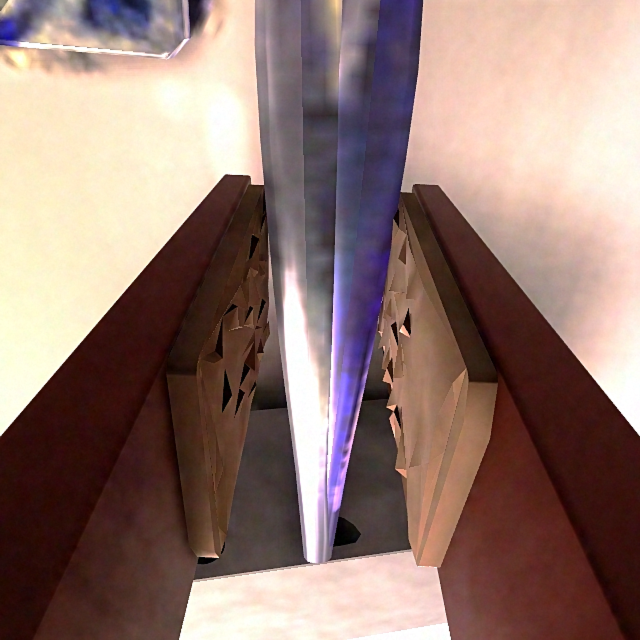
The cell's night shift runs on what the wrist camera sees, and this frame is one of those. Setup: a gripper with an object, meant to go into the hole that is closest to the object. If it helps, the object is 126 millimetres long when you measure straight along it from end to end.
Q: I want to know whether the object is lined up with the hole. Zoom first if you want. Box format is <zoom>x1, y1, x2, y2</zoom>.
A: <zoom>210, 420, 430, 640</zoom>
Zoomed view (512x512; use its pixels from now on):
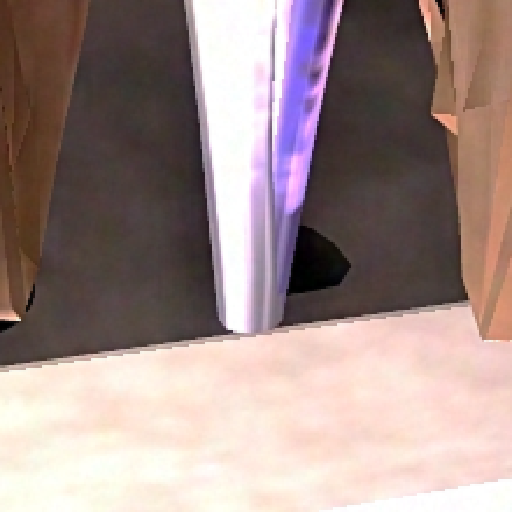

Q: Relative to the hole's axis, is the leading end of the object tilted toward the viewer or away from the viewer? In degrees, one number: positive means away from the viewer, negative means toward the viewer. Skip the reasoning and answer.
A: 1

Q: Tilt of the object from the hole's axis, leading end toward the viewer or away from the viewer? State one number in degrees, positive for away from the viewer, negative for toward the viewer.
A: 1

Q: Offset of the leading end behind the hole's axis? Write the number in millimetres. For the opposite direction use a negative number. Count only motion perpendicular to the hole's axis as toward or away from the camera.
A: -8.1

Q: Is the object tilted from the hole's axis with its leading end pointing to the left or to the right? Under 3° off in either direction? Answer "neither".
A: neither

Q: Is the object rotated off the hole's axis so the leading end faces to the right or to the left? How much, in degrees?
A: Right, 1°

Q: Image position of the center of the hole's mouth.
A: (282, 255)

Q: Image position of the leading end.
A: (250, 318)

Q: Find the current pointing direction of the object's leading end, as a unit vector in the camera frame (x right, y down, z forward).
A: [-0.02, 0.84, 0.54]

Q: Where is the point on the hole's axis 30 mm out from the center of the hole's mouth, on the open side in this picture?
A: (297, 39)

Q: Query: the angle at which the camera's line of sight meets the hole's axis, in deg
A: 35°

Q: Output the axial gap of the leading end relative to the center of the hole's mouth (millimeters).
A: 1.8 mm

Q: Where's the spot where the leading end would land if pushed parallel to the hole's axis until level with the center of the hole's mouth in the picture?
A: (250, 329)

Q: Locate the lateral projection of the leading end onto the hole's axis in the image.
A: (283, 244)
